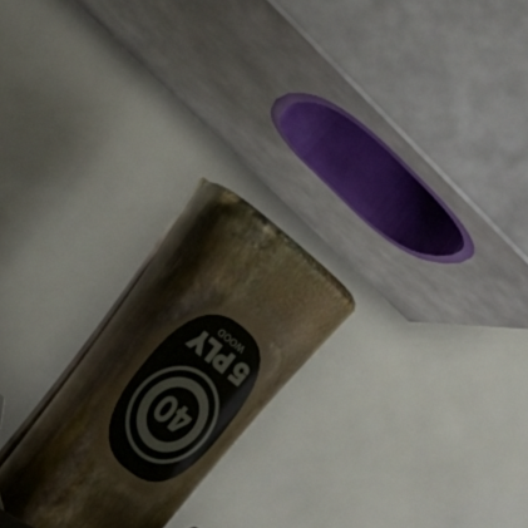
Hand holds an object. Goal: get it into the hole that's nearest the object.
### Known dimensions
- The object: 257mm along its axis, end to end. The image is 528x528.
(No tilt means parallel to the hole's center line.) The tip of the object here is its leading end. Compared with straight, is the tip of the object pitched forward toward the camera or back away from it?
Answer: The tip is pitched forward toward the camera.
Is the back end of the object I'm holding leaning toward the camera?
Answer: No.
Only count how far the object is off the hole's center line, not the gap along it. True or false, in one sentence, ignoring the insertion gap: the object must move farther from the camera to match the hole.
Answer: True, it must move farther from the camera.
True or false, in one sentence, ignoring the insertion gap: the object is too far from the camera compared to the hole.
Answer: False, it is not too far from the camera.
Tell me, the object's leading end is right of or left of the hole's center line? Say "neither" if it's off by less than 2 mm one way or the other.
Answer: left
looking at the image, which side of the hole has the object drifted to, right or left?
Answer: left
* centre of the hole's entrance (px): (369, 182)
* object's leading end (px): (279, 239)
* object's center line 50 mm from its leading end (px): (72, 490)
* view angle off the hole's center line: 69°
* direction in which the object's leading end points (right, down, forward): [0.62, -0.74, 0.28]
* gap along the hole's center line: 20.0 mm
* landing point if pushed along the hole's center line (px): (351, 153)
